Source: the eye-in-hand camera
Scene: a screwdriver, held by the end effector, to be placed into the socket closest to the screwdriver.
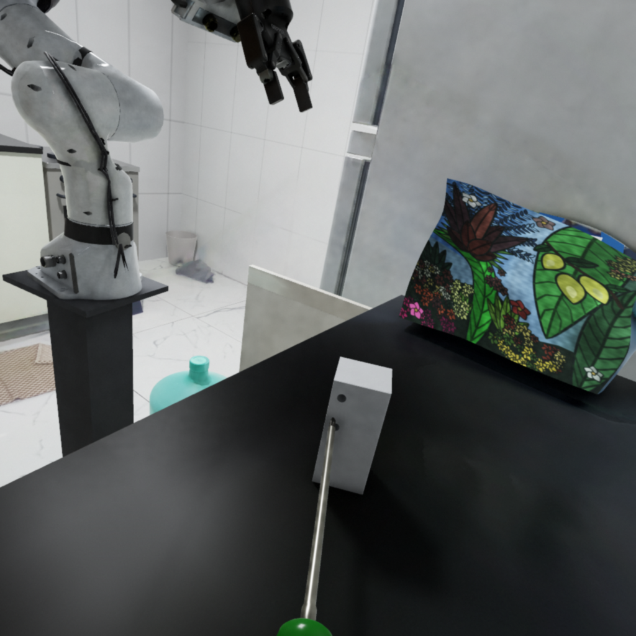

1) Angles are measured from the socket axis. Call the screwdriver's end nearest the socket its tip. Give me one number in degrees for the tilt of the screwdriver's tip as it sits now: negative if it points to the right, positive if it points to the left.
+4°
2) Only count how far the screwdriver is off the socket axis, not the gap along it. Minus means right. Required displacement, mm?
-3 mm
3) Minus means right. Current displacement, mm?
3 mm
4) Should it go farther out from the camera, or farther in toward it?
Farther out from the camera, 9 mm.
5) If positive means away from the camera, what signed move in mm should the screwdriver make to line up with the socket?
+9 mm
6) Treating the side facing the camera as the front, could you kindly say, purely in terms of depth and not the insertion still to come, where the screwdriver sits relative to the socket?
In front of it
